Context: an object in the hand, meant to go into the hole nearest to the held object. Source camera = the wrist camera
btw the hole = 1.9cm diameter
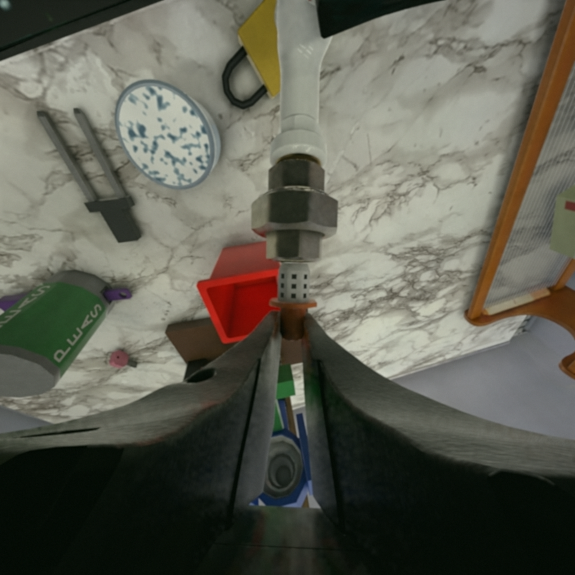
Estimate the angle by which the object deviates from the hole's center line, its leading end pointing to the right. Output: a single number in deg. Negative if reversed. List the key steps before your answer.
Leading end at [294, 263]
30 mm back along its center line: [292, 316]
If it were straight, that would be at [293, 317]
The difference has a component of 0.5 px to the left
At about 1.78 px/mm, that's 0.5 / 1.78 = 0.3 mm
Its back end leans asin(0.3 / 30) = 1° that way, so its leading end points to the right
Answer: 1
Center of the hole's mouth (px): [294, 261]
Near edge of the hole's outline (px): [294, 259]
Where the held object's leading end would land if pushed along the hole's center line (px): [294, 262]
